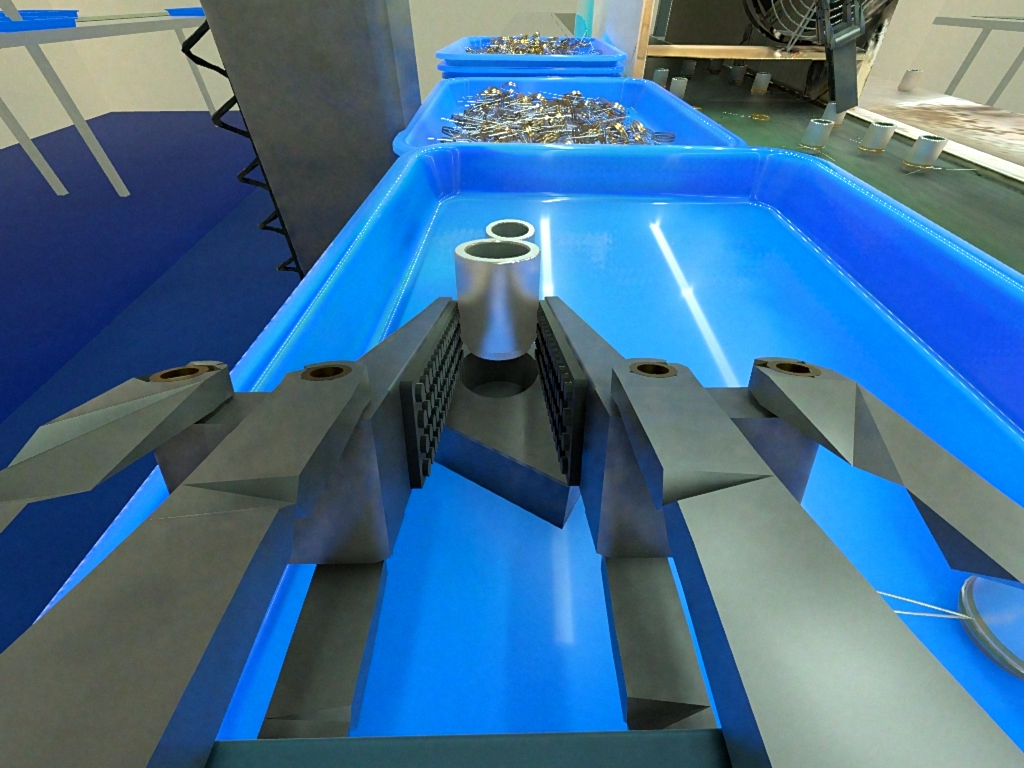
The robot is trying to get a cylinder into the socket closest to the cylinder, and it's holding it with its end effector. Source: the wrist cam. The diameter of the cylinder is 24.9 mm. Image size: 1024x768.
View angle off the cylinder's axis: 62 degrees
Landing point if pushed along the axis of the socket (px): (499, 368)
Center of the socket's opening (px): (498, 369)
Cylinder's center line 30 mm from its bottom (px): (497, 252)

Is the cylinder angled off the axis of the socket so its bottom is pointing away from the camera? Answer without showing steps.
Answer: No
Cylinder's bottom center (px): (499, 344)
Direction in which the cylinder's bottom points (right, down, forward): [0.00, 0.83, 0.55]
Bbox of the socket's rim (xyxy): [458, 344, 538, 397]
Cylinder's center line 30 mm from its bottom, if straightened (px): (497, 259)
